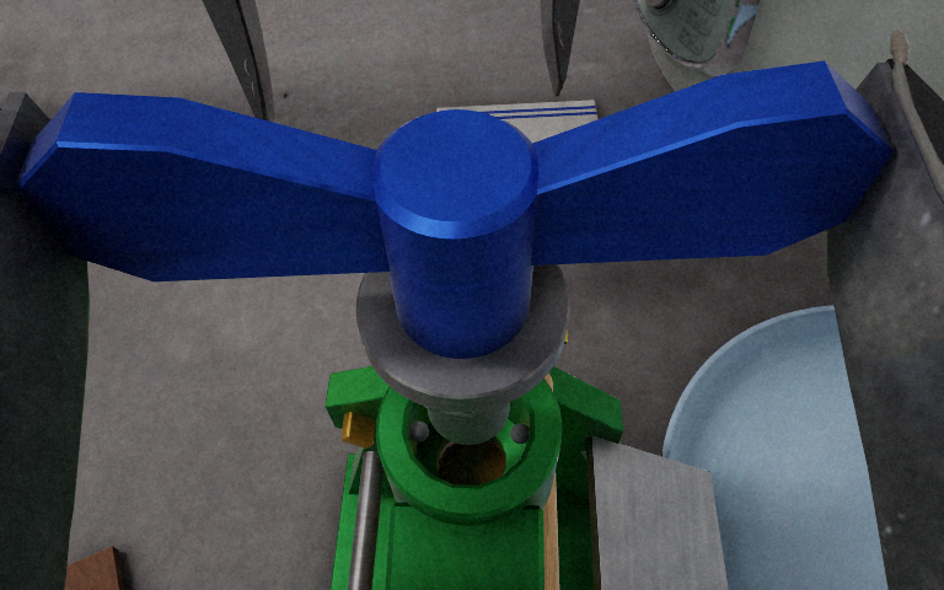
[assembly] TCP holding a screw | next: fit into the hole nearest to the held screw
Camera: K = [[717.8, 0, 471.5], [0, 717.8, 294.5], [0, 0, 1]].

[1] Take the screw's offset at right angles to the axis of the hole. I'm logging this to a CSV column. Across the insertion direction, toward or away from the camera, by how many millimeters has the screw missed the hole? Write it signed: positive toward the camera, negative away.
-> 2
